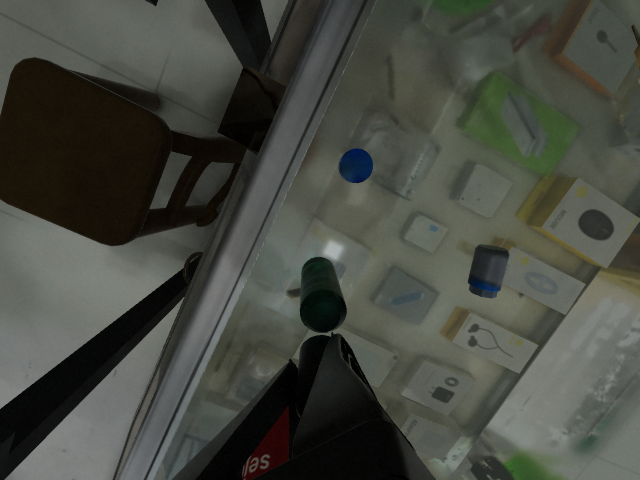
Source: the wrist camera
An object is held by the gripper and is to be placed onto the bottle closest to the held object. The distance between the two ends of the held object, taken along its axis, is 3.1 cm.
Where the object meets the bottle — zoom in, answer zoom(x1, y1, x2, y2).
zoom(250, 280, 390, 420)
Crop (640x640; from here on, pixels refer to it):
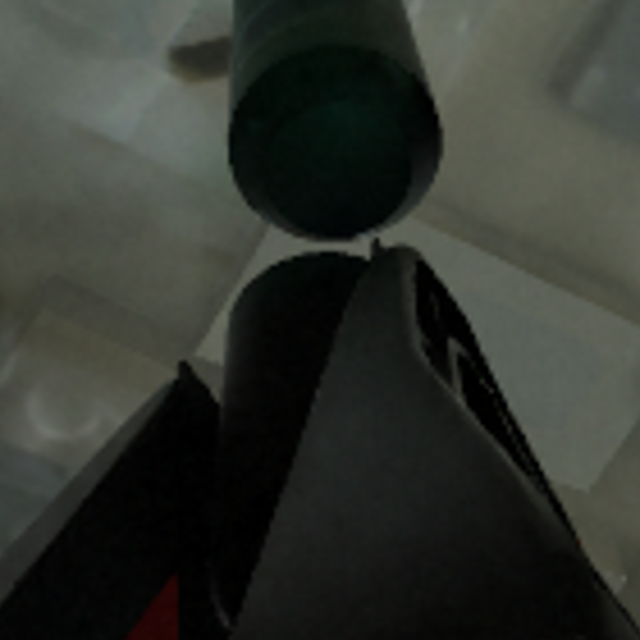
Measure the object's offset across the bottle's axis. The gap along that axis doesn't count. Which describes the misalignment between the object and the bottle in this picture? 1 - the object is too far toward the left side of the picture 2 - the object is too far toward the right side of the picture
1
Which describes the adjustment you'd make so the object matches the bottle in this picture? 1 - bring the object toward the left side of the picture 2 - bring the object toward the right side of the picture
2
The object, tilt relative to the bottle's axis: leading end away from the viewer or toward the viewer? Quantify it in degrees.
Toward, 2 degrees
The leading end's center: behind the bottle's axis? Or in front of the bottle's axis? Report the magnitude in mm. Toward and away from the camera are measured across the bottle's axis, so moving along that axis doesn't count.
Behind, 4 mm
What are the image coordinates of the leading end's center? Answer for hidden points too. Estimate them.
[324, 337]
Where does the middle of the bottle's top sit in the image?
[339, 171]
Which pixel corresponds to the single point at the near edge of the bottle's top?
[331, 97]
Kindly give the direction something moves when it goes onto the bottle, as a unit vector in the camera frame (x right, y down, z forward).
[-0.05, -0.22, 0.97]
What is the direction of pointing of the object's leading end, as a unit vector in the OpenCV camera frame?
[-0.02, -0.27, 0.96]
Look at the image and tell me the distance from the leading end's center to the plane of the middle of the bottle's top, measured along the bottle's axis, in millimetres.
28 mm
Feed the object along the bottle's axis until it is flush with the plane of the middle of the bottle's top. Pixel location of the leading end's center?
[312, 200]
